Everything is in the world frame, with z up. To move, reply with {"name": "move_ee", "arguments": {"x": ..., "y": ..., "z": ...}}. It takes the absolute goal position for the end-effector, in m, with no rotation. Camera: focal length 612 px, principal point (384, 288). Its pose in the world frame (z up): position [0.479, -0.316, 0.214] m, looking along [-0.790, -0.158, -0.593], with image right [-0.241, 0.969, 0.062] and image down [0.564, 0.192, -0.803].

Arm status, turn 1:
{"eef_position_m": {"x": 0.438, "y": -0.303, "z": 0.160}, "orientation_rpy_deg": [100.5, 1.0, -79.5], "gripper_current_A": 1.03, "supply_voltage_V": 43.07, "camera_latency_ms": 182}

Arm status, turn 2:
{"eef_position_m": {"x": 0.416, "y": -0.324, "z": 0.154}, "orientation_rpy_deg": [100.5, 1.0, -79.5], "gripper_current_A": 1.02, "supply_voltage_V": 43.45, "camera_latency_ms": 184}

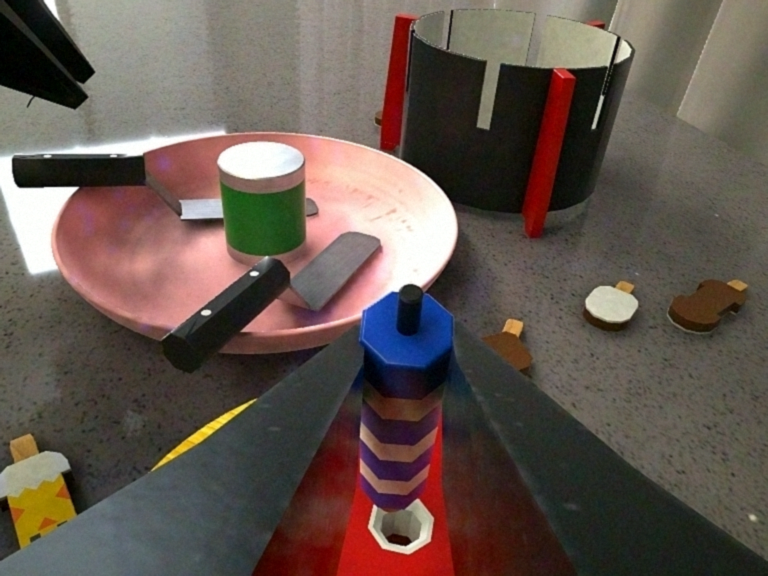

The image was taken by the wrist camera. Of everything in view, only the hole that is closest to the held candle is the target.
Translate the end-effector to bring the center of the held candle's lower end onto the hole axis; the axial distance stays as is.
{"name": "move_ee", "arguments": {"x": 0.412, "y": -0.322, "z": 0.154}}

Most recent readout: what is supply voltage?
43.45 V

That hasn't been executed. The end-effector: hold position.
{"name": "move_ee", "arguments": {"x": 0.416, "y": -0.324, "z": 0.154}}

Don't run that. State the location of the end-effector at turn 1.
{"x": 0.438, "y": -0.303, "z": 0.160}
